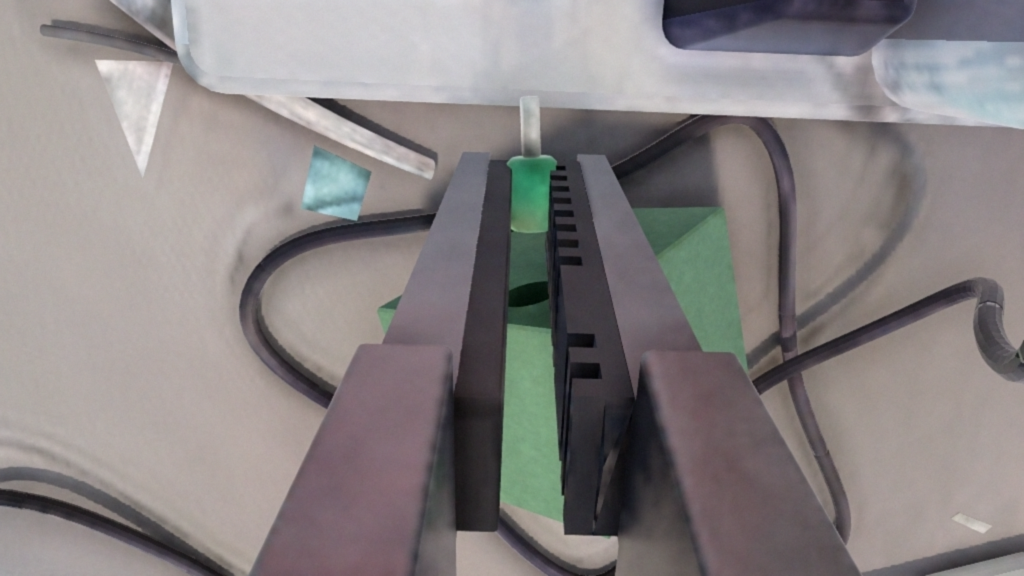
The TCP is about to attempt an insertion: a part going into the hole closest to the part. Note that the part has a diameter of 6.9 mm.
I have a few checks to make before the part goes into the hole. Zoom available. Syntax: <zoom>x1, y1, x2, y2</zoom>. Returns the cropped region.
<zoom>430, 90, 730, 390</zoom>
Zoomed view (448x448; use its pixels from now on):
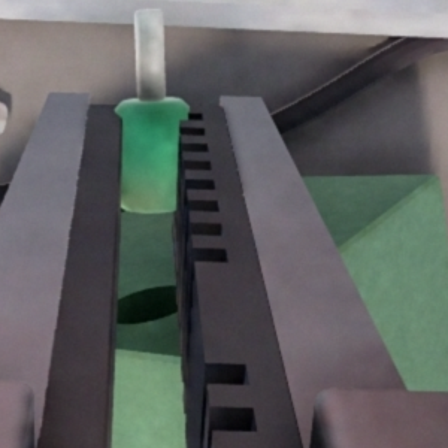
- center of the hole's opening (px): (149, 304)
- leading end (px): (154, 206)
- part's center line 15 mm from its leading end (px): (149, 29)
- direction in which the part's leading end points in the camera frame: [0.04, 0.96, 0.29]
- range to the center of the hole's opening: 10.1 cm
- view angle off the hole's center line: 69 deg
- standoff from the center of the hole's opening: 10.0 mm
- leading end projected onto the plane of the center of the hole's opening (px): (179, 310)
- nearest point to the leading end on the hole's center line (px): (124, 203)
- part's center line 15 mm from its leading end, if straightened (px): (114, 35)
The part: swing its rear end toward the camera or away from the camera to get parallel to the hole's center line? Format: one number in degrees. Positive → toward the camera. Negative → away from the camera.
3
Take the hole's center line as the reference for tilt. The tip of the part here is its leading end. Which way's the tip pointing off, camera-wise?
Toward the camera.
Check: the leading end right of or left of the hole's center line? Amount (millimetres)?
right, 2.6 mm
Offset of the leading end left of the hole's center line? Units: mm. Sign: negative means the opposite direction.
-2.6
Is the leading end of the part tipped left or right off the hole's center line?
left
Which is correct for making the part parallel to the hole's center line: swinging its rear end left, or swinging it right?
left
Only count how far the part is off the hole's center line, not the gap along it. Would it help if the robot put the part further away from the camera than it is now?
Yes
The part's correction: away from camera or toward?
Away from the camera.
